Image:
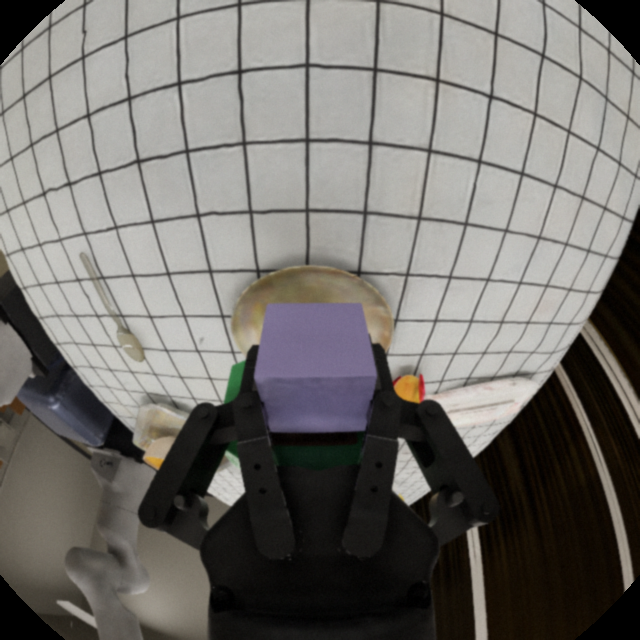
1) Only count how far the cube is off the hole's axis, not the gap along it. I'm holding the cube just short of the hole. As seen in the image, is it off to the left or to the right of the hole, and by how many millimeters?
To the right, 8.0 mm

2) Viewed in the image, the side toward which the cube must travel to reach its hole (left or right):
Left

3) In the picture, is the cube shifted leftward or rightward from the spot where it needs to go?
It's shifted rightward.

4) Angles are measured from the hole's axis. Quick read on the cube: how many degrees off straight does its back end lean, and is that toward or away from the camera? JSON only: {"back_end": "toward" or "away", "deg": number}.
{"back_end": "away", "deg": 2}

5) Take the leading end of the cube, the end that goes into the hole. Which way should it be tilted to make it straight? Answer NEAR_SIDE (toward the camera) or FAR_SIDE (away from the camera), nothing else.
FAR_SIDE

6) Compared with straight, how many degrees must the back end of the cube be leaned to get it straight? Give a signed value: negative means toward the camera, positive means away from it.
-2°

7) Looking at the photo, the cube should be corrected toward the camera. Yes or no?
Yes

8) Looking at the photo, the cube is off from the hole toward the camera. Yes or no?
No
